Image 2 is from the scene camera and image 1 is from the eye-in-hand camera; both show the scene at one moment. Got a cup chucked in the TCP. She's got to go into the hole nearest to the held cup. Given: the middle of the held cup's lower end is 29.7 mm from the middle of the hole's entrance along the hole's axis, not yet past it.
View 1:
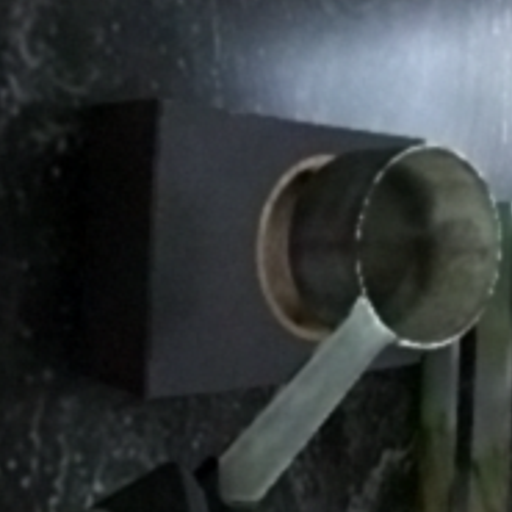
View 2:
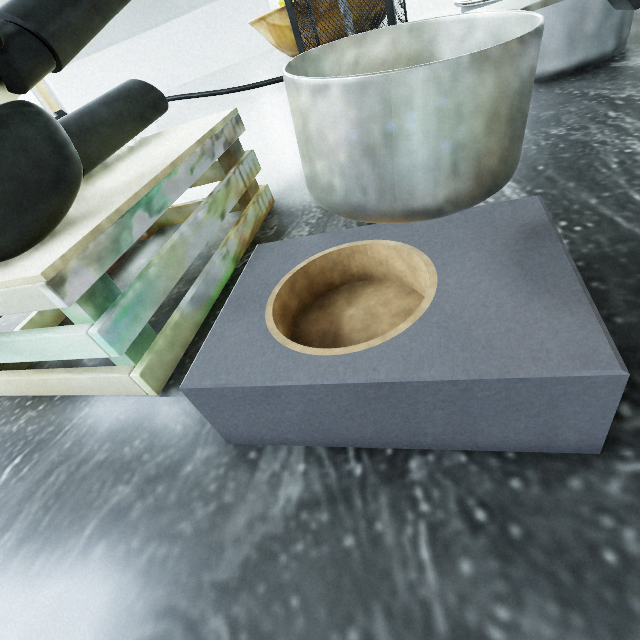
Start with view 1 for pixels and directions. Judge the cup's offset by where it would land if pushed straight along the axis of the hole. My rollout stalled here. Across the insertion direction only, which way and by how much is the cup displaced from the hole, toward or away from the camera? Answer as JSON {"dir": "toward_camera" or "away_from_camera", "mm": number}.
{"dir": "toward_camera", "mm": 21.2}
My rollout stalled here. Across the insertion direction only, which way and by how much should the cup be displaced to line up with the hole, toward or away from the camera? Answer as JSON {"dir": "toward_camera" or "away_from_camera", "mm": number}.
{"dir": "away_from_camera", "mm": 21.2}
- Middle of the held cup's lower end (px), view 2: (405, 178)
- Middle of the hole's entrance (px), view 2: (346, 289)
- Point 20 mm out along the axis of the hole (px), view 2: (326, 228)
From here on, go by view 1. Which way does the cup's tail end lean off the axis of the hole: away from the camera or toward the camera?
Toward
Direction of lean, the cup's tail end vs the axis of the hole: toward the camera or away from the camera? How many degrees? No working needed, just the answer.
Toward, 7°
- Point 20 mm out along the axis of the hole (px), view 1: (385, 251)
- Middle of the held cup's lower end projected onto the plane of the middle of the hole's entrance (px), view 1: (268, 238)
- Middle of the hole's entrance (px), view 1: (328, 248)
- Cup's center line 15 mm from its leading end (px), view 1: (404, 245)
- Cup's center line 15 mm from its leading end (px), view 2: (403, 99)
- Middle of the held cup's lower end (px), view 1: (357, 243)
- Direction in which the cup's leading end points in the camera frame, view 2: [0.18, 0.72, 0.68]
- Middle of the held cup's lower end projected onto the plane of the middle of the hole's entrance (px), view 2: (422, 285)
